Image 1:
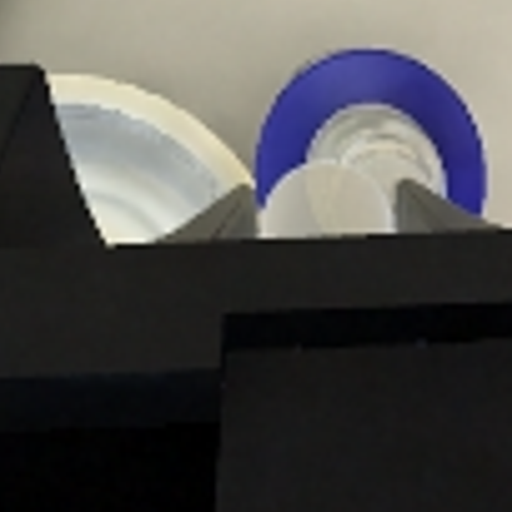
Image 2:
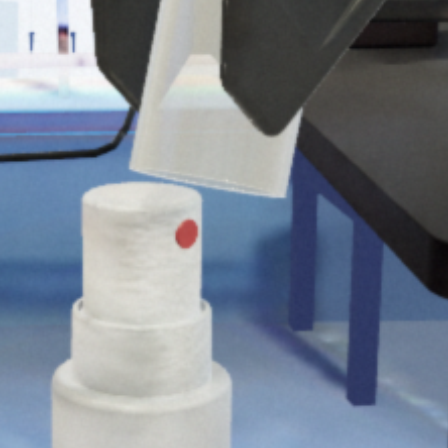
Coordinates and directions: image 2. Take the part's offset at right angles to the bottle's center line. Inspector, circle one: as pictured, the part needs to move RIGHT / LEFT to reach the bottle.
Left
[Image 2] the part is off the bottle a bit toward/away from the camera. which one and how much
toward, 6 mm
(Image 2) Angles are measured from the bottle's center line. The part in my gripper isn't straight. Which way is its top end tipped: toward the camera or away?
Away from the camera.
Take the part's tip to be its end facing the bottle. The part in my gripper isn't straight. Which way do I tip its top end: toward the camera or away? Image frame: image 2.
Toward the camera.
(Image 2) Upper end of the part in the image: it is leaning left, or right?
right
